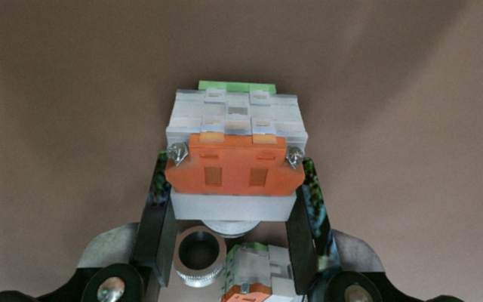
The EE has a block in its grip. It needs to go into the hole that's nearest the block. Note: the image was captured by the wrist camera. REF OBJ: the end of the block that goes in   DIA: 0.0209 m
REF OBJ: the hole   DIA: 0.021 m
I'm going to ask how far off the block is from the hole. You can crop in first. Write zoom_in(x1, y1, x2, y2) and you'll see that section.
zoom_in(80, 32, 350, 302)
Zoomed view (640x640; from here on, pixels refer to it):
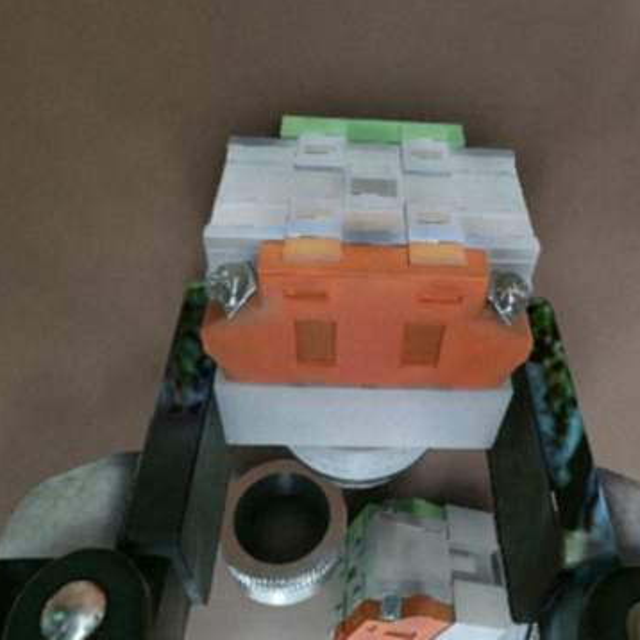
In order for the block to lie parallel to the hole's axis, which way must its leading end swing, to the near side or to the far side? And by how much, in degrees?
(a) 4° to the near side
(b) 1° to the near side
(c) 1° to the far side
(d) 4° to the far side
a
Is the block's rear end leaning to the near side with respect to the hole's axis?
yes
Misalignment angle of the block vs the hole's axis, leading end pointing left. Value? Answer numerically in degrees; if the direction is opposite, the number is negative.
0
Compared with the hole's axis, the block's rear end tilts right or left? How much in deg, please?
0°
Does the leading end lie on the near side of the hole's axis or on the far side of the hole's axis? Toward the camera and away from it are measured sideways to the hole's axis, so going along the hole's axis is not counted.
near side
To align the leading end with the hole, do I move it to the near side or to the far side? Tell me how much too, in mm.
far side, 4.2 mm
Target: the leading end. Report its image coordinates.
(356, 433)
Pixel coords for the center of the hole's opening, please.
(282, 515)
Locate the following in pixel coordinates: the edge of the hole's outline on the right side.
(330, 512)
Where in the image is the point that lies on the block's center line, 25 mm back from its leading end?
(362, 347)
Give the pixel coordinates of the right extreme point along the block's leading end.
(414, 430)
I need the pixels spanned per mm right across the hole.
4.6
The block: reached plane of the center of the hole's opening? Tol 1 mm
no
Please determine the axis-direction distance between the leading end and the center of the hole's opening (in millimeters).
37.5 mm
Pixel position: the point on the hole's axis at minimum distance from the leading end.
(272, 416)
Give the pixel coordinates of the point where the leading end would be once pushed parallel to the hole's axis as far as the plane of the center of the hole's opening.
(349, 530)
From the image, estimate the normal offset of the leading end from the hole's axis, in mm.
15.3 mm
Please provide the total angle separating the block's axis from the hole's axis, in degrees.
4°
